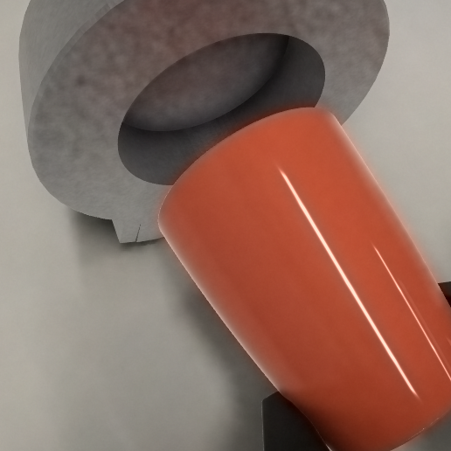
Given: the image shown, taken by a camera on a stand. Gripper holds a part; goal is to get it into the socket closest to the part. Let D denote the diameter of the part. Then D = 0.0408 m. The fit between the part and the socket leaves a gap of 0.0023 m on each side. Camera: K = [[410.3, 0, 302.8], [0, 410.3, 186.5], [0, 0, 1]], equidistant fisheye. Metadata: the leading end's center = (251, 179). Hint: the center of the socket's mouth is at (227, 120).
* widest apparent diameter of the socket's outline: 225 px
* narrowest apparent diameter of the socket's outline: 125 px
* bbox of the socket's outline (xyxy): [117, 32, 325, 185]
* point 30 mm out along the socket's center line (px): (295, 250)
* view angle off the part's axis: 68°
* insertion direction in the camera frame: [-0.47, -0.82, 0.33]

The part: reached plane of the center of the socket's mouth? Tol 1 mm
no
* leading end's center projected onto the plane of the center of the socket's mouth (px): (226, 131)
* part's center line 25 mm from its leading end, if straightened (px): (311, 293)

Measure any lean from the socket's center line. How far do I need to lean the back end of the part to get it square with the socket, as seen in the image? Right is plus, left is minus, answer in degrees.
-5°

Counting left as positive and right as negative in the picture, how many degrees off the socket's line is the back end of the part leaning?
-5°

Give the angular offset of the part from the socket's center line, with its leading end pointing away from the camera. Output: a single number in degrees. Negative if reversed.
-2

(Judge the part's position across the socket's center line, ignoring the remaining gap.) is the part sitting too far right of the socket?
no

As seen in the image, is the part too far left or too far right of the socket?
Too far left

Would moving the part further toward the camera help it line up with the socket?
Yes

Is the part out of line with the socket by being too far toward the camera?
No
